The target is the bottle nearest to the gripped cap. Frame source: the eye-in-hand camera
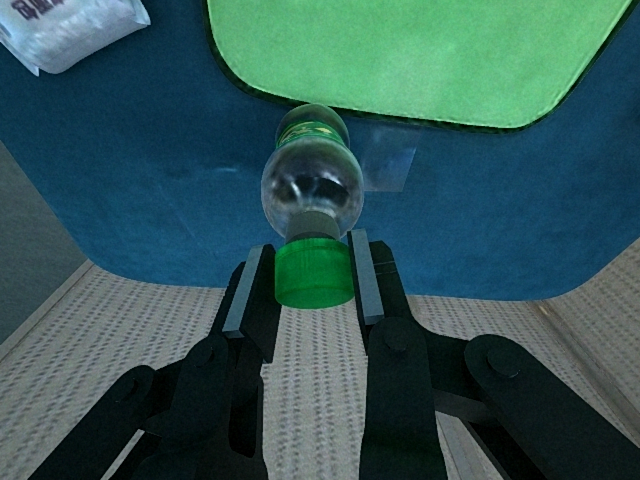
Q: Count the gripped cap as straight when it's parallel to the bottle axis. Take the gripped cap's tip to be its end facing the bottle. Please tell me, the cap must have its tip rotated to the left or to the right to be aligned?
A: To the right.
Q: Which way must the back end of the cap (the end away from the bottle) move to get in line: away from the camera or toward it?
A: Toward it
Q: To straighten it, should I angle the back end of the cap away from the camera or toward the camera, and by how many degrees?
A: Toward the camera, 20.3 degrees
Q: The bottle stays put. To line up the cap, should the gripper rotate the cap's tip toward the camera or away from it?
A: Rotate the tip 20.3° away from the camera.
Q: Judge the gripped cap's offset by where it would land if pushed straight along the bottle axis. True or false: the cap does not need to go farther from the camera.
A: False
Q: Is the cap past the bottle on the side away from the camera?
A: No
